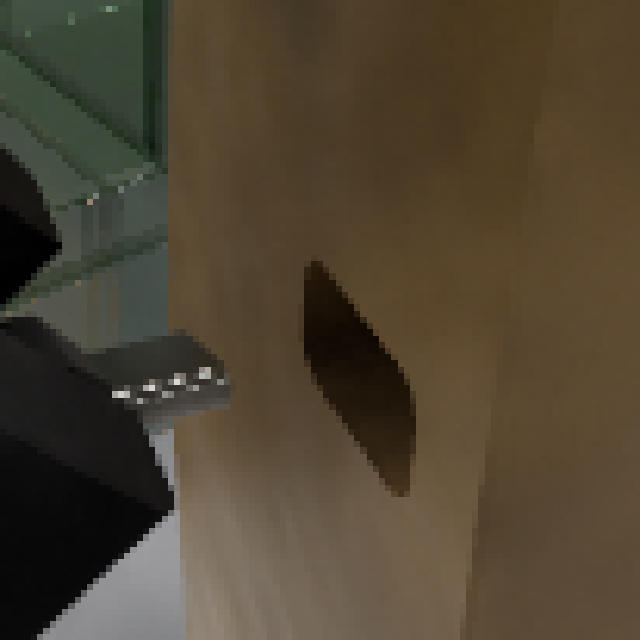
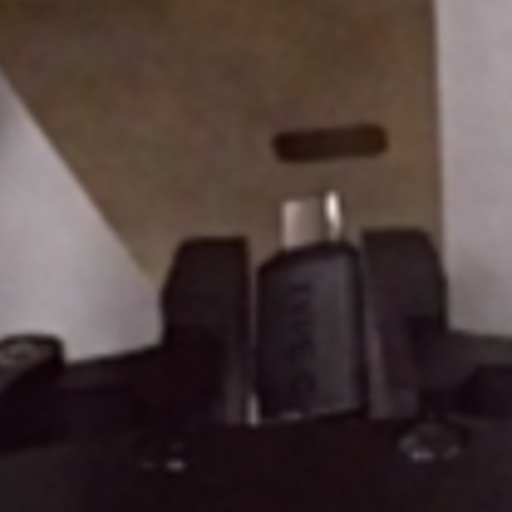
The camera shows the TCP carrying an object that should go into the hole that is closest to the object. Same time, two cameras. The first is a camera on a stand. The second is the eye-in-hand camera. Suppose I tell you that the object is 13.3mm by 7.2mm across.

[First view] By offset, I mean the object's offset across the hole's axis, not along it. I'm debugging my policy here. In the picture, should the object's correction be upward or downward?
Downward
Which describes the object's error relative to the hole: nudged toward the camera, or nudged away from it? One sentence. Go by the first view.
It's nudged away from the camera.
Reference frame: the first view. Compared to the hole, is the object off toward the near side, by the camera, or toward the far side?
Toward the far side, 1 mm.
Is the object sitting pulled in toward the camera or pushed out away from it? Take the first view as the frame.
Pushed out away from the camera, 1 mm.
